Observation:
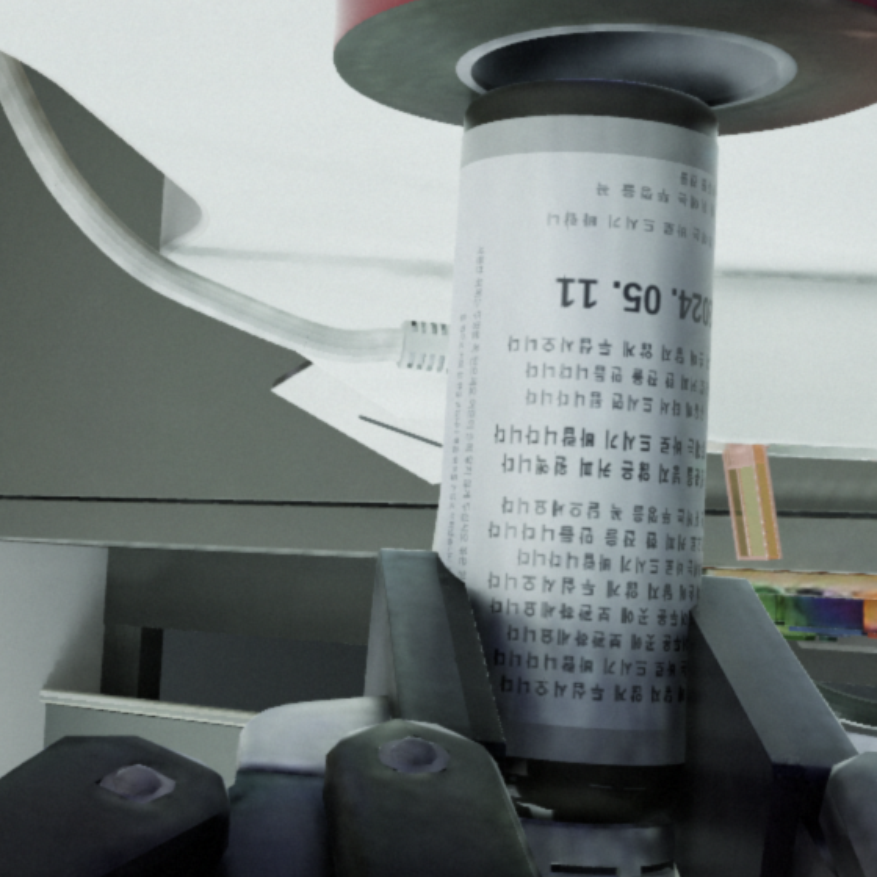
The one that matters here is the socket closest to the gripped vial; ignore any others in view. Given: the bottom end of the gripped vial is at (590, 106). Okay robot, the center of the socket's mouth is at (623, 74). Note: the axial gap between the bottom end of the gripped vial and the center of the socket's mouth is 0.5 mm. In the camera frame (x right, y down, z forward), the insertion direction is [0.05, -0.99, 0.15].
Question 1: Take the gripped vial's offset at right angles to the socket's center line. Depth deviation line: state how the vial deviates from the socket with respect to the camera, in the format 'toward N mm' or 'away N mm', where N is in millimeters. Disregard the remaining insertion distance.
away 9.1 mm
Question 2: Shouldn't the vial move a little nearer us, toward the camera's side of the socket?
Yes
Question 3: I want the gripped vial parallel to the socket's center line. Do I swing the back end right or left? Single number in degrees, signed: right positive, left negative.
1
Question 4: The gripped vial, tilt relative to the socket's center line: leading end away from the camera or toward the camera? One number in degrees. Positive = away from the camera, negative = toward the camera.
-1
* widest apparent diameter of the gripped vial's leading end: 252 px
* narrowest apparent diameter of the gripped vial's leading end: 60 px
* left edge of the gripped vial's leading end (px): (466, 102)
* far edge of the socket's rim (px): (621, 112)
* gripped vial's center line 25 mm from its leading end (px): (577, 369)
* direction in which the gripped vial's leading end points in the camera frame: [0.07, -0.99, 0.13]
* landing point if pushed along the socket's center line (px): (590, 100)
